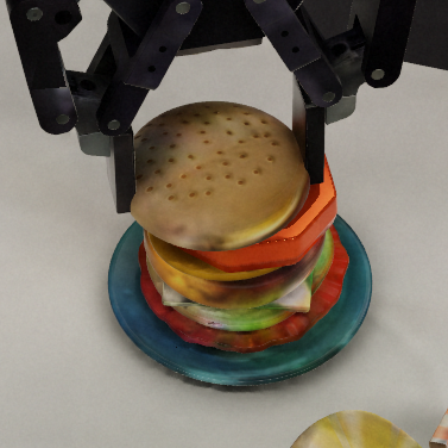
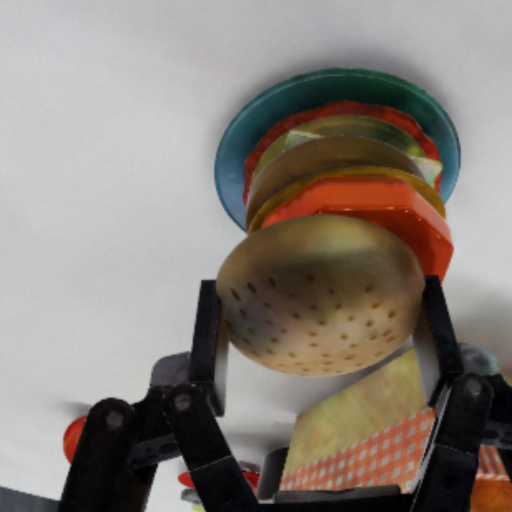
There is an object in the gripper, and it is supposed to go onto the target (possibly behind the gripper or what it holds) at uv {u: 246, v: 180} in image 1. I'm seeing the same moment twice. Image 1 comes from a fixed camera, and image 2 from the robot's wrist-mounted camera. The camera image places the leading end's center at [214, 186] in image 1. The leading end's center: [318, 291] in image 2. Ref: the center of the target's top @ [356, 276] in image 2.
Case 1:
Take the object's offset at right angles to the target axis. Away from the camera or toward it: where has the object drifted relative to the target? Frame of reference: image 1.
Toward it

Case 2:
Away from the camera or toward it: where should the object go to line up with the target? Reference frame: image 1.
Away from it

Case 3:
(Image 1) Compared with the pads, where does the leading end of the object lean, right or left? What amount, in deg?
0 degrees

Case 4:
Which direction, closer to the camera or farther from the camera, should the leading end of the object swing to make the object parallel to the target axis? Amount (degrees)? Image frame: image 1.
4 degrees farther

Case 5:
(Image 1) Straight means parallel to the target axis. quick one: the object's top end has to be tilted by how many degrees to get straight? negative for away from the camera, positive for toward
+4°

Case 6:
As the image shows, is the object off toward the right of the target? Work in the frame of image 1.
No

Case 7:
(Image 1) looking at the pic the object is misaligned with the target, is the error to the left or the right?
to the left
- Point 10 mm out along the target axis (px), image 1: [247, 160]
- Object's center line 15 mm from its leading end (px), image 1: [214, 155]
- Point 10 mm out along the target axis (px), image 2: [359, 300]
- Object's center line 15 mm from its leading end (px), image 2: [321, 327]
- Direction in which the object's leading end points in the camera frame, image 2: [-0.09, -0.69, 0.72]
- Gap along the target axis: 3 mm
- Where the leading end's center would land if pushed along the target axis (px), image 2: [318, 284]
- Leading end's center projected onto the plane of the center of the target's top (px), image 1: [214, 192]

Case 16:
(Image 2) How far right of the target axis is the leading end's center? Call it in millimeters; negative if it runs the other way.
-13
